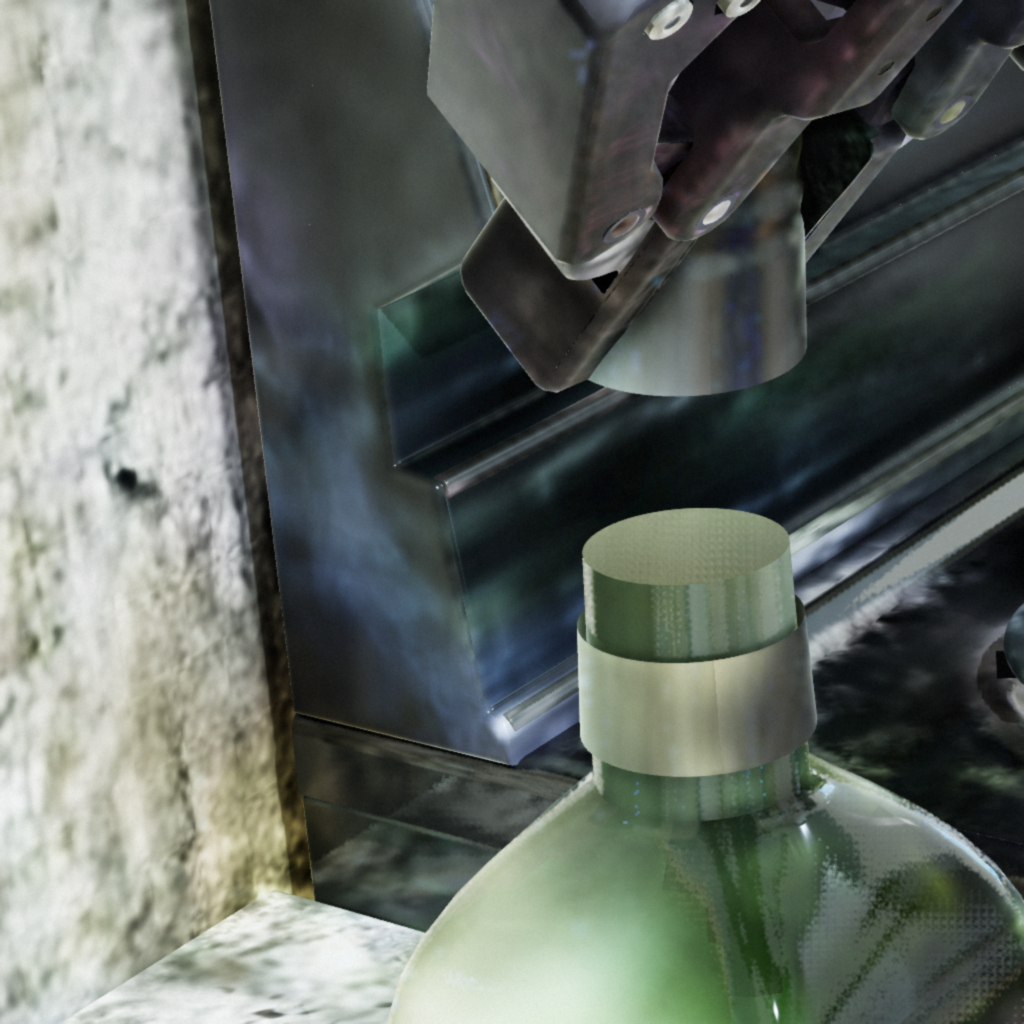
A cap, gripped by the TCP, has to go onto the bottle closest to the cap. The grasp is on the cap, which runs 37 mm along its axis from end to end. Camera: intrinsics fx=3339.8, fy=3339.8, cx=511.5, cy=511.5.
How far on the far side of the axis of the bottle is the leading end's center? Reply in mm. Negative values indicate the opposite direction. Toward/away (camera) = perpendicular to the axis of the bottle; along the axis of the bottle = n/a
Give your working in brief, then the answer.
Leading end at [685, 348], bottle at [685, 545]
Gap along the axis ≈ 28.9 mm
Pushed straight on, it lands at [700, 557]
Its miss has a component of 13.1 px nearer to the camera
Scale that way ≈ 2.8 px/mm
Offset = 13.1 / 2.8 = 4.7 mm
=> -4.7
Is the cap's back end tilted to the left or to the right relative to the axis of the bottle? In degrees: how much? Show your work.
Leading end at [685, 348]
10 mm back along its center line: [683, 275]
If it were straight, that would be at [680, 273]
The difference has a component of 2.4 px to the right
At about 7.91 px/mm, that's 2.4 / 7.91 = 0.3 mm
Its back end leans asin(0.3 / 10) = 2° that way, so its leading end points to the left
=> right, 2°
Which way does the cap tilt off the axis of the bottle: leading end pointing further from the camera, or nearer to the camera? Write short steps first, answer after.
Leading end at [685, 348]
10 mm back along its center line: [683, 275]
If it were straight, that would be at [680, 273]
The difference has a component of 1.9 px nearer to the camera
At about 2.29 px/mm, that's 1.9 / 2.29 = 0.8 mm
Its back end leans asin(0.8 / 10) = 5° that way, so its leading end points further from the camera
=> further
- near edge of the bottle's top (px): [688, 584]
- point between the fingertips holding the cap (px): [614, 292]
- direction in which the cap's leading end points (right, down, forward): [0.06, 0.90, 0.43]
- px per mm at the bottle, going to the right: 7.6
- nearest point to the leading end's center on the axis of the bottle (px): [670, 337]
